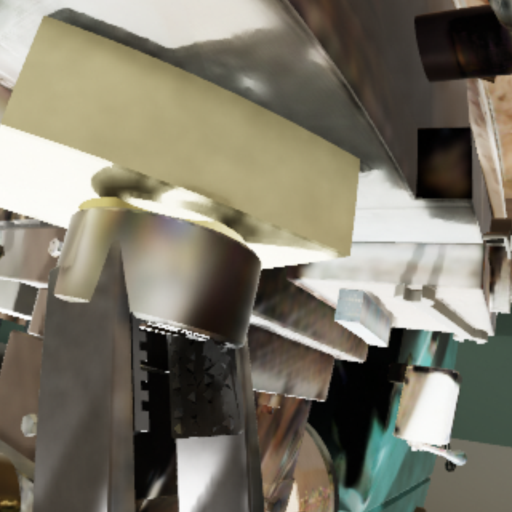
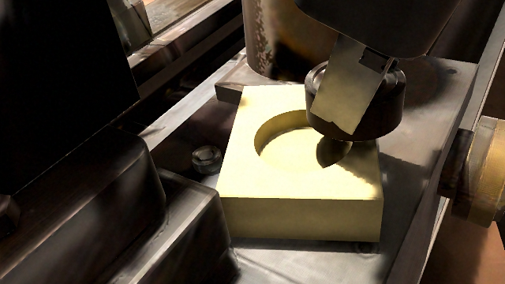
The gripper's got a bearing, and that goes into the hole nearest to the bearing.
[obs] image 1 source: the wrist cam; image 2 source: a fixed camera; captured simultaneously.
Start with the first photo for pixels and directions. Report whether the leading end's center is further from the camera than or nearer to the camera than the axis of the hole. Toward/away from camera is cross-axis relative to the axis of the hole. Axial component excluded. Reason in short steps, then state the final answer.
The first photo: leading end at (166, 241), hole at (161, 229)
The second photo: leading end at (353, 113), hole at (302, 137)
Let g be the gap along the axis, d the offset away from the first photo's camera, and s the offset to the right in the first photo
s ≈ 2.2 mm
In the first photo it looks 2.6 mm out along the axis: 0.97 g + 0.25 d = 2.6
In the second photo it looks 27.8 mm across the axis (right is positive): -0.96 d + 0.27 s = 27.8
Solving: g = 10.0 mm, d = -28.3 mm
Answer: nearer
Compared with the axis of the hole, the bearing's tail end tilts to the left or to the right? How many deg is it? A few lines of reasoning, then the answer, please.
Leading end at (166, 241)
20 mm back along its center line: (146, 317)
If it were straight, that would be at (148, 317)
The difference has a component of 1.2 px to the left
At about 4.02 px/mm, that's 1.2 / 4.02 = 0.3 mm
Its tail end leans asin(0.3 / 20) = 1° that way, so its leading end points to the right
Answer: left, 1°
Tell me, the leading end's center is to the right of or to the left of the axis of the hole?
right
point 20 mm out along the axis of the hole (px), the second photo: (300, 108)
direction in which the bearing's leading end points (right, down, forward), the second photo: [0.13, 0.77, 0.62]
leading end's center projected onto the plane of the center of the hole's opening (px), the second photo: (352, 128)
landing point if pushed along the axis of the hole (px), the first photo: (174, 204)
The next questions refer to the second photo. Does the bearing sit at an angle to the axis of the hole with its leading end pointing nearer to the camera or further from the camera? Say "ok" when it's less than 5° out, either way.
ok
